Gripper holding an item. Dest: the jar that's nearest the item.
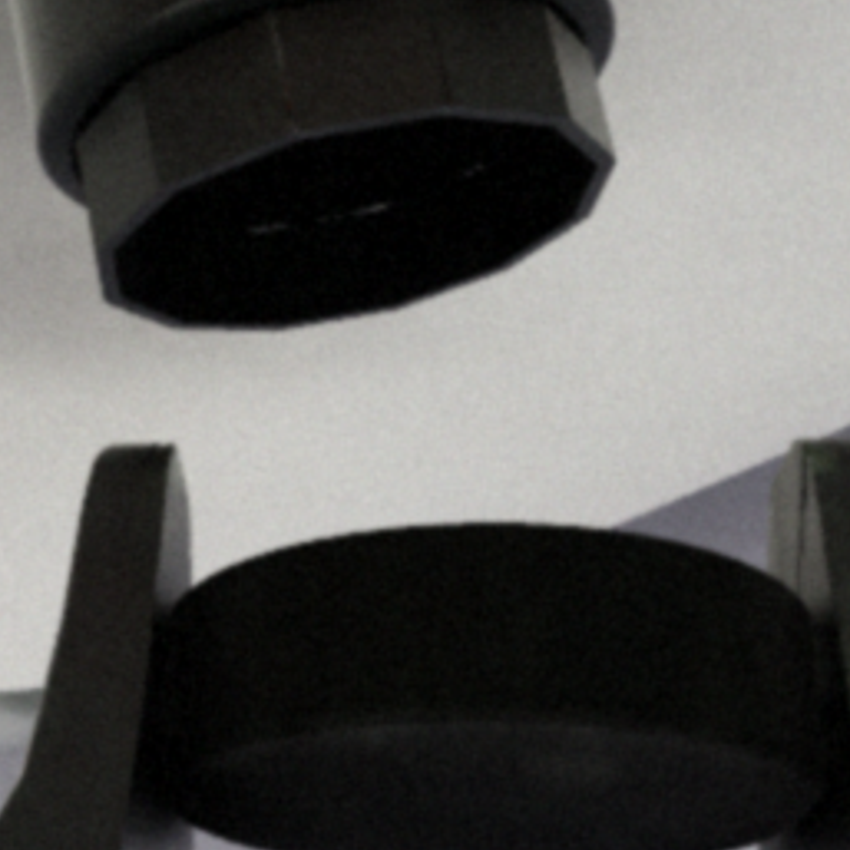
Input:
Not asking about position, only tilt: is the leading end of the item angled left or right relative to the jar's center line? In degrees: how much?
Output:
11° right
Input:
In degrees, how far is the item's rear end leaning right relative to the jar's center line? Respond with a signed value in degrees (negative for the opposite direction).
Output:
-11
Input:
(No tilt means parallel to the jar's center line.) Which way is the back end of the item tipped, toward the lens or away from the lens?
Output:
Toward the lens
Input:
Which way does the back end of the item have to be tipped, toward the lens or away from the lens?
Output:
Away from the lens
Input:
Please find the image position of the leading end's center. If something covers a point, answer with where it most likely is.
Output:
(480, 638)
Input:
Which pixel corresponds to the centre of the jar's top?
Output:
(351, 233)
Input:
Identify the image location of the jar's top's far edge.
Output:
(372, 315)
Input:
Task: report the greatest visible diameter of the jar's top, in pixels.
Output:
526
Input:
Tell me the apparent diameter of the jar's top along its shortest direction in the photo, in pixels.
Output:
192
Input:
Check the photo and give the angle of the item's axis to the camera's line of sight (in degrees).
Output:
71
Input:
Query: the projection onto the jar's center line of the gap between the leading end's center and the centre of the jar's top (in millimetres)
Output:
34
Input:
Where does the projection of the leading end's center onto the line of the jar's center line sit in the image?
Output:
(439, 647)
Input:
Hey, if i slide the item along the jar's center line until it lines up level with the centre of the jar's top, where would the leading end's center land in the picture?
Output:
(390, 224)
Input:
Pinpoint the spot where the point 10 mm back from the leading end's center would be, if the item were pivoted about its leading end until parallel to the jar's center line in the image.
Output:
(509, 770)
